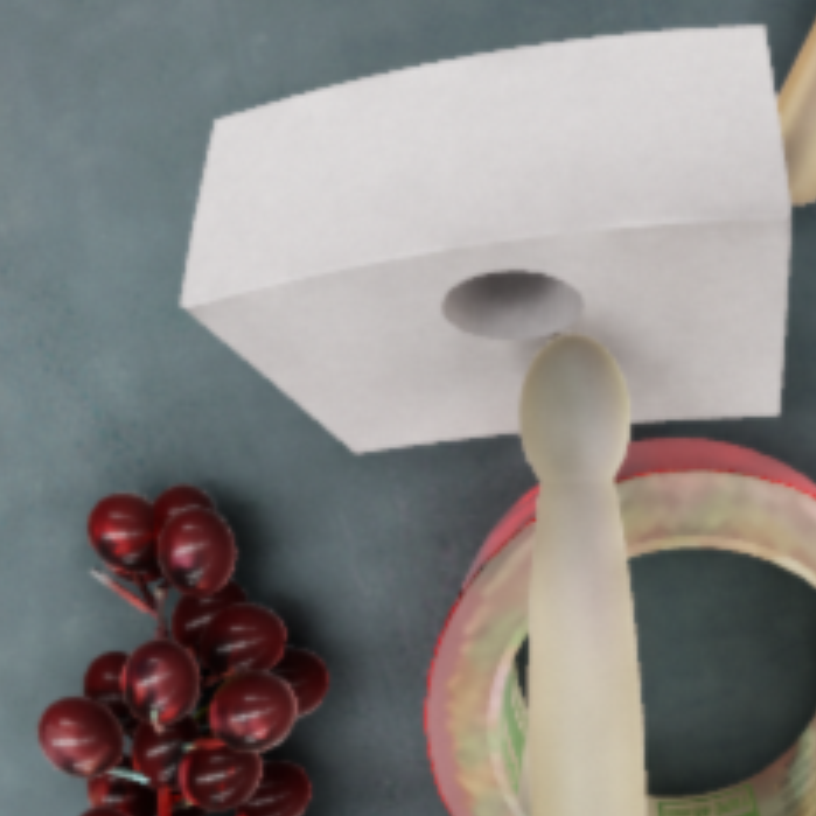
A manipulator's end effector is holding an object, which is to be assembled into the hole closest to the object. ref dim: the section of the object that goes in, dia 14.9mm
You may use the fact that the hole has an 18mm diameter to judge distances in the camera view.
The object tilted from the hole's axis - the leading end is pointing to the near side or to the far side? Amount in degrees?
near side, 15 degrees
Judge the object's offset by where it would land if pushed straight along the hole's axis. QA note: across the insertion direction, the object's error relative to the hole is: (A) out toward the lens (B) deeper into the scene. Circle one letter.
B
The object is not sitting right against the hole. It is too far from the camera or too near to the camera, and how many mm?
Too far from the camera, by 7 mm.
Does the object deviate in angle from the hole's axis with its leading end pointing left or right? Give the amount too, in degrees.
left, 1 degree
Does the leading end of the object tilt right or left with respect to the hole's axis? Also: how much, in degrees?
left, 1 degree
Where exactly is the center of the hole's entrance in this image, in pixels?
[512, 307]
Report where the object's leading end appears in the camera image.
[572, 334]
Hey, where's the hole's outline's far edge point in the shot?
[514, 339]
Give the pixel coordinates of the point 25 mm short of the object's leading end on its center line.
[577, 513]
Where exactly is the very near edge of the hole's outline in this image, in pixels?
[510, 270]
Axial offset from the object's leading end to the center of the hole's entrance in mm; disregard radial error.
0 mm
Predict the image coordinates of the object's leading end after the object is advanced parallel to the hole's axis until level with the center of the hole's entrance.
[572, 331]
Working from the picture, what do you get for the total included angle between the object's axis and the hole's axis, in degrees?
15 degrees
